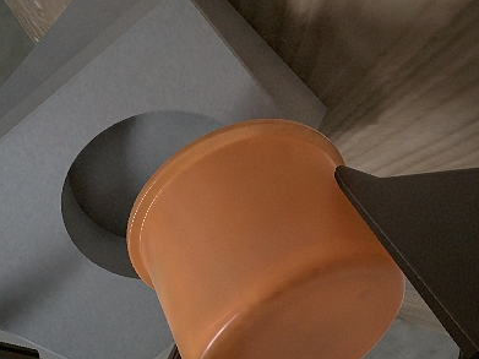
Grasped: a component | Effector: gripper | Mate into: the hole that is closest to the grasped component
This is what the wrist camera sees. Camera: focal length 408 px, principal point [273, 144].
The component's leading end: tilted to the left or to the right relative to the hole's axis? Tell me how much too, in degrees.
left, 1.8 degrees
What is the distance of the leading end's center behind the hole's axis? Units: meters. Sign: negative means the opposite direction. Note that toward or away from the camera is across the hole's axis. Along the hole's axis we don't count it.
-0.0059
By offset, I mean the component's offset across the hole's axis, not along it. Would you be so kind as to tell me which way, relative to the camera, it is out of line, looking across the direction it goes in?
Toward the camera
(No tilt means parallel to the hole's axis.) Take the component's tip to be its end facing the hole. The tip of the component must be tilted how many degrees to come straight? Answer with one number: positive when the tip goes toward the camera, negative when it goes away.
-10.2°
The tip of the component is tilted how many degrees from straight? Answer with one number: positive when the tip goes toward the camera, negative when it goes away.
+10.2°
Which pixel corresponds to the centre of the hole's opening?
[169, 201]
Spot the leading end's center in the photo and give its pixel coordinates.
[246, 217]
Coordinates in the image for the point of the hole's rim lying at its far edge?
[196, 270]
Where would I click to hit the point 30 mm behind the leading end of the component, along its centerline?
[292, 308]
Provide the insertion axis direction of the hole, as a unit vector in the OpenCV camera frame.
[-0.33, -0.39, 0.86]
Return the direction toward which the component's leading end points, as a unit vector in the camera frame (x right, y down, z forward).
[-0.39, -0.53, 0.75]
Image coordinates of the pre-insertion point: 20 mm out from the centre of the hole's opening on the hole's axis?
[176, 236]
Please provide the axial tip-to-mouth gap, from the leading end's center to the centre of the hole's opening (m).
0.0314 m
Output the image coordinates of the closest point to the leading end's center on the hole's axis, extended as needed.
[182, 261]
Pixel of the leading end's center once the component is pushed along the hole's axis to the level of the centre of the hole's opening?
[220, 167]
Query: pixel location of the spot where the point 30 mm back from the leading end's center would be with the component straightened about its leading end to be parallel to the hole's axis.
[285, 295]
